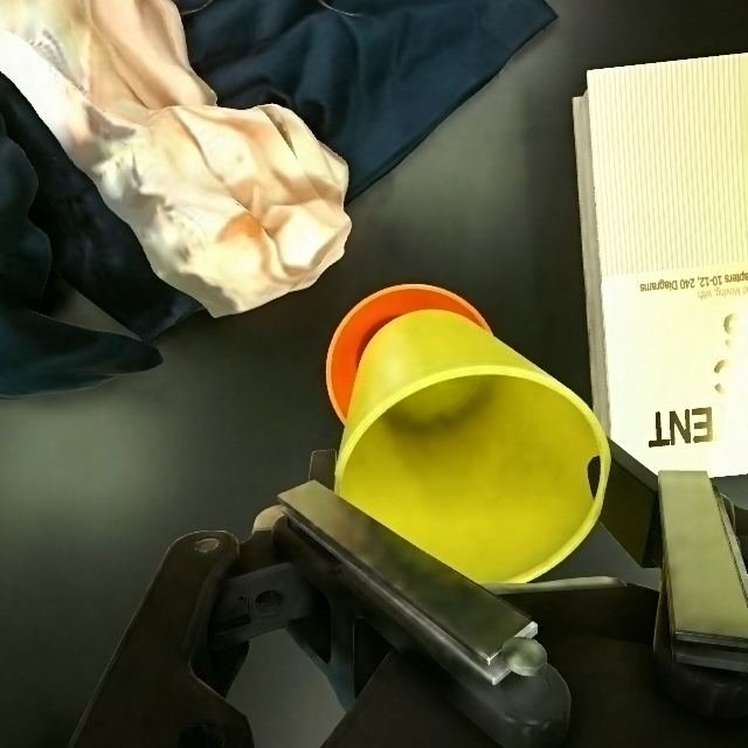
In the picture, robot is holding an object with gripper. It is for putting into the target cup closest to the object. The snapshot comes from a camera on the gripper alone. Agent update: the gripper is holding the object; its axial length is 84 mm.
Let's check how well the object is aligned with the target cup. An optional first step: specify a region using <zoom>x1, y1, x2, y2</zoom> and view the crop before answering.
<zoom>260, 240, 590, 570</zoom>
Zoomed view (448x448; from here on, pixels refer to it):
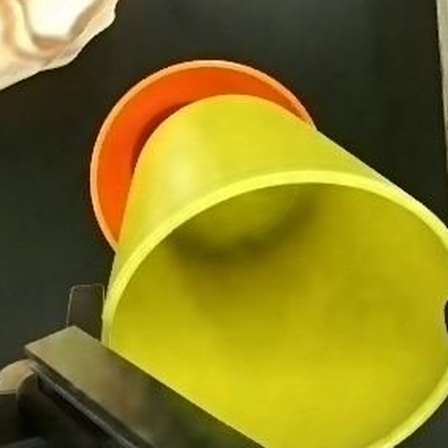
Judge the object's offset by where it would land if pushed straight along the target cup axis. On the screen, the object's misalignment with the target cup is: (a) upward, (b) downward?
(a) upward
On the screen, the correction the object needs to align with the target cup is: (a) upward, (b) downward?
(b) downward
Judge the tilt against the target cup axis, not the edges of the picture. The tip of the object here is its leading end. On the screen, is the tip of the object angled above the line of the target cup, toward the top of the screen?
Yes
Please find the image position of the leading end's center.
(225, 178)
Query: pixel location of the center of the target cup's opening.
(208, 179)
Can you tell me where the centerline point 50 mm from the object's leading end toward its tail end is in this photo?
(256, 261)
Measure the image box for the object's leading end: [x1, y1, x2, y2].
[141, 97, 308, 251]
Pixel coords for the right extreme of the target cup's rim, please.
(321, 179)
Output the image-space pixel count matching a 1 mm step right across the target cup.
3.1
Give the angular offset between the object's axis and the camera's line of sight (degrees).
25.9 degrees
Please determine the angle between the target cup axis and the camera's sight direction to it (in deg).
5.7 degrees
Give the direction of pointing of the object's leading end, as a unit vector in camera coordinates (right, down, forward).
[-0.07, -0.41, 0.91]
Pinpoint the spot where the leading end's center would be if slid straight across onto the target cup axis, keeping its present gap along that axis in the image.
(211, 182)
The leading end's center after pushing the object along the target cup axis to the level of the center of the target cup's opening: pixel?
(221, 175)
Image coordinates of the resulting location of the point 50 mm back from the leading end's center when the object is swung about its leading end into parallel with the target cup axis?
(244, 193)
